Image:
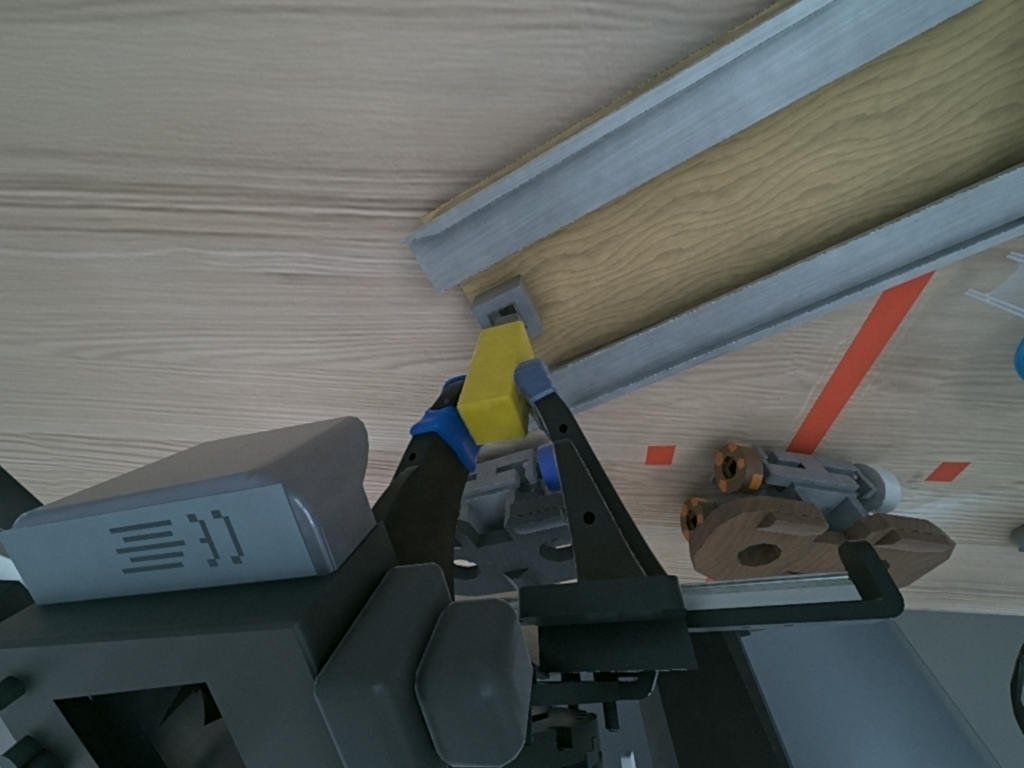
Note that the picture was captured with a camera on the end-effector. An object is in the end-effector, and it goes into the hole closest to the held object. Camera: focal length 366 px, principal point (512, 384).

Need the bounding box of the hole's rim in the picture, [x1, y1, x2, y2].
[487, 302, 526, 338]
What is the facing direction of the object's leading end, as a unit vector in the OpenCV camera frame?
[0.09, -0.60, 0.79]
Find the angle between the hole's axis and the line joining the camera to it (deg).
25
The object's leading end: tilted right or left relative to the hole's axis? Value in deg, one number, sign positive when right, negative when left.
2
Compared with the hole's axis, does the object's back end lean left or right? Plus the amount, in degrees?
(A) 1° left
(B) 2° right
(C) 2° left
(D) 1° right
C
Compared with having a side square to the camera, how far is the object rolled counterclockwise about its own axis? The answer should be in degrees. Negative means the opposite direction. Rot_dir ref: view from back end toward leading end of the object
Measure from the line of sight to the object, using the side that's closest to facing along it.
28
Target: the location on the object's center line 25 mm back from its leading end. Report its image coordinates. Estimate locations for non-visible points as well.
(506, 350)
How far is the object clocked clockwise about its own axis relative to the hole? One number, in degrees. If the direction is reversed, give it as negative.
10
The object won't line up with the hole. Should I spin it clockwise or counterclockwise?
Spin it 10° counterclockwise.
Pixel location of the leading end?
(511, 323)
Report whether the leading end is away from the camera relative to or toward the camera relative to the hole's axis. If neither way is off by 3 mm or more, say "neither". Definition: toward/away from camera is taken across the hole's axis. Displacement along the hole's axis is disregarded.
neither
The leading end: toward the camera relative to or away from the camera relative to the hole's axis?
toward
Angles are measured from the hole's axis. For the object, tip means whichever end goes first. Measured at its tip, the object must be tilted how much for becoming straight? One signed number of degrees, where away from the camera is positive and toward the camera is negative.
+3°
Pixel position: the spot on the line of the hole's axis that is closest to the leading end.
(506, 326)
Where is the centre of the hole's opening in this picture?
(507, 321)
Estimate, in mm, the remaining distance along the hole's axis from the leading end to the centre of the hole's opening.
6.5 mm
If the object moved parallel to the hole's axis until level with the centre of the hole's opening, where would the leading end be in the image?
(512, 318)
